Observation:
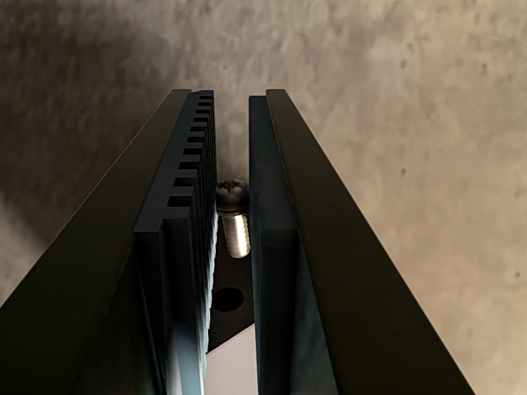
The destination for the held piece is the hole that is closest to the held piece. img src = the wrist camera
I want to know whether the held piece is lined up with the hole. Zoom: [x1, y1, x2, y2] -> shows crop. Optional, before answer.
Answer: [110, 140, 320, 350]
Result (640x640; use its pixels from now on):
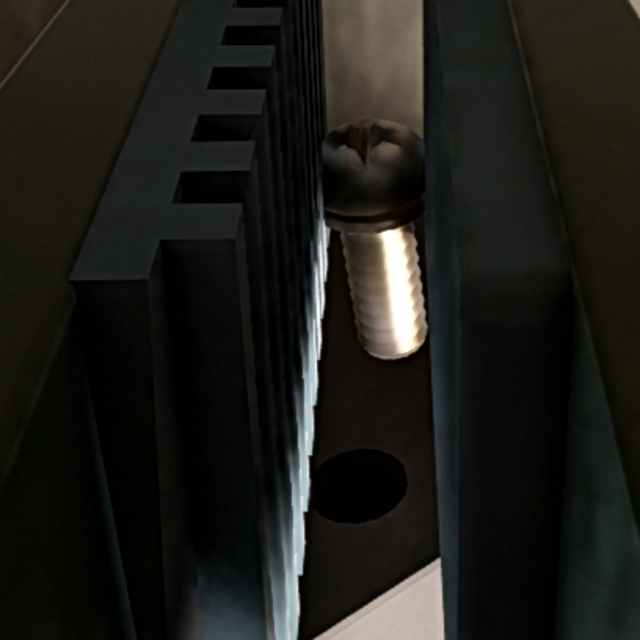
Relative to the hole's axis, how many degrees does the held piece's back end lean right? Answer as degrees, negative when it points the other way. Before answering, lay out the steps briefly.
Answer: Leading end at (393, 336)
10 mm back along its center line: (375, 221)
If it were straight, that would be at (376, 214)
The difference has a component of 2.0 px left
At about 16.04 px/mm, that's 2.0 / 16.04 = 0.1 mm
Its back end leans asin(0.1 / 10) = 1° that way, so its leading end points right
Answer: -1
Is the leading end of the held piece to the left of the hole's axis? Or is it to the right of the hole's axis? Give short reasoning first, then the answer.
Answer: Leading end at (393, 336), hole at (358, 484)
Gap along the axis ≈ 12.8 mm
Pushed straight in, it lands at (412, 472)
Its miss has a component of 55.2 px right
Scale that way ≈ 13.97 px/mm
Offset = 55.2 / 13.97 = 4.0 mm
Answer: Right
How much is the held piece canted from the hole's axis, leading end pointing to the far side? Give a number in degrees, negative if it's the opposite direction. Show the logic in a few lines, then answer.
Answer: If it were straight, the held piece would be seen about 51° from end-on
It's seen about 47° from end-on
Its back end leans 51 - 47 = 4° to the near side, so its leading end points to the far side
Answer: 4
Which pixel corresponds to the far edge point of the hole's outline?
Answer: (353, 449)
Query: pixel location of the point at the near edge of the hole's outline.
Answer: (363, 522)
